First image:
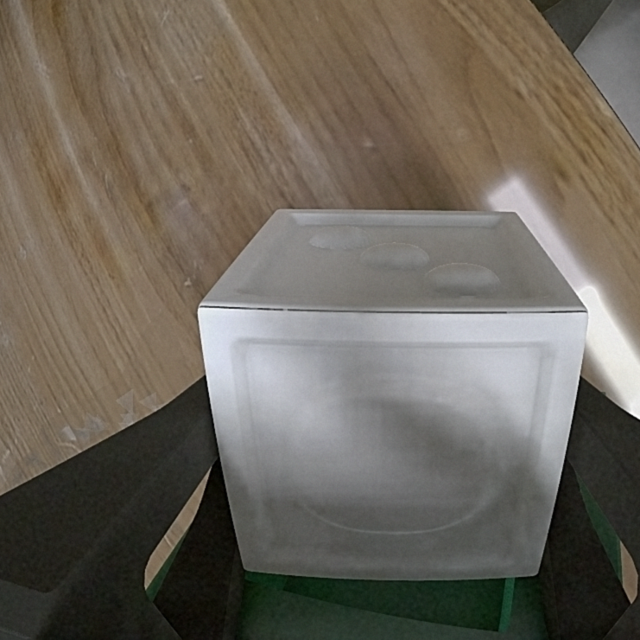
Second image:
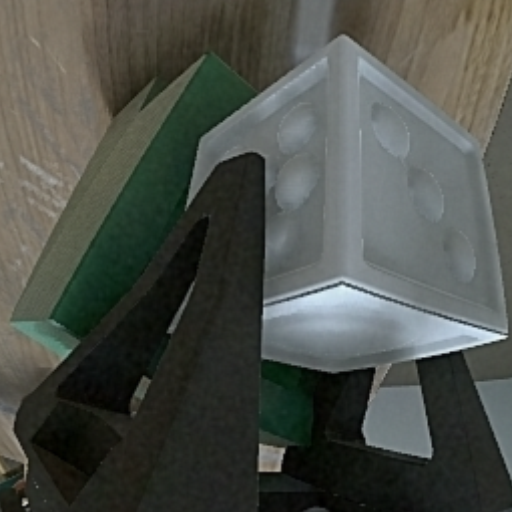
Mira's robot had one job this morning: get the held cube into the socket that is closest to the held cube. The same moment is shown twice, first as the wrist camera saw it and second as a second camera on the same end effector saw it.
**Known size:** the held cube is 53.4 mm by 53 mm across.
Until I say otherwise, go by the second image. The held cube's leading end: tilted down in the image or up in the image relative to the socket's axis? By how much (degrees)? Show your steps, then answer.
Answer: Leading end at (265, 260)
50 mm back along its center line: (420, 197)
If it were straight, that would be at (420, 214)
The difference has a component of 16.5 px up in the image
At about 4.9 px/mm, that's 16.5 / 4.9 = 3.4 mm
Its rear end leans asin(3.4 / 50) = 4° that way, so its leading end points down in the image
Answer: Down, 4°
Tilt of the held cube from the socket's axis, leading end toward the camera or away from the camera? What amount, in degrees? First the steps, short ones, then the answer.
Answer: If it were straight, the held cube would be seen about 39° from end-on
It's seen about 42° from end-on
Its rear end leans 42 - 39 = 3° away from the camera, so its leading end points toward the camera
Answer: Toward, 3°
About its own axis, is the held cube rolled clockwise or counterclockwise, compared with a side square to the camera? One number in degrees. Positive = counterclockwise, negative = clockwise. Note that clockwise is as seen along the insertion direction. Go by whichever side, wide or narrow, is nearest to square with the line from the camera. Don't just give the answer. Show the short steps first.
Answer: Across its leading end, its midline runs from (256, 357) to (274, 176)
Square to the camera, that would run from (302, 351) to (231, 168)
So it's rolled about 34° clockwise
Answer: -34
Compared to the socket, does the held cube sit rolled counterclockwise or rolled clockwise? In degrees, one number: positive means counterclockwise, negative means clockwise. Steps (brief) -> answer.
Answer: Across its leading end, its midline runs from (256, 357) to (274, 176)
Matched to the socket, that would run from (237, 350) to (288, 186)
So it's rolled about 13° counterclockwise
Answer: +13
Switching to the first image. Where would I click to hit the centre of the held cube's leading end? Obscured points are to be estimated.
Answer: (392, 486)
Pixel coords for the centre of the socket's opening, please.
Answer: (395, 507)
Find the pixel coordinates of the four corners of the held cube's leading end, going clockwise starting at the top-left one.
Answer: (289, 413), (499, 416), (539, 578), (242, 573)
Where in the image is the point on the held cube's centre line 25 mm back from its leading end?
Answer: (393, 389)
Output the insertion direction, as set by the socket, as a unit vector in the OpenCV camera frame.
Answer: [0.01, 0.94, 0.35]
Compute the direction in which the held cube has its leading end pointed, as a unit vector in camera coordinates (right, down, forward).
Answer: [-0.01, 0.96, 0.27]
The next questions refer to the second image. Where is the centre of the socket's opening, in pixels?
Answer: (252, 265)
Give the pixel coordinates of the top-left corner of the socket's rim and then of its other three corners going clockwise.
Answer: (213, 133), (341, 234), (295, 392), (126, 302)
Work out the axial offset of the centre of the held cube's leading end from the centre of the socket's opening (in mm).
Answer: 6.9 mm
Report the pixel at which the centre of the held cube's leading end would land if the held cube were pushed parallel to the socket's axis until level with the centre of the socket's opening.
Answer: (250, 264)
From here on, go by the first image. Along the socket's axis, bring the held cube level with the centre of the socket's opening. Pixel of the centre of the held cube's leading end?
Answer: (392, 507)
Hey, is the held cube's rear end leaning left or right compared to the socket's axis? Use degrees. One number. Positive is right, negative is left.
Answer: +1
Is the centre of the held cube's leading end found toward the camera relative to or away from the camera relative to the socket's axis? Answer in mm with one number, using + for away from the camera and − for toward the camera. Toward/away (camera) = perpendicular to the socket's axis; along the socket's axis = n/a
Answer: 0.0
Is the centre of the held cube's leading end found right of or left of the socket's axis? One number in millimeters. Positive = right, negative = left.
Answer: -0.5
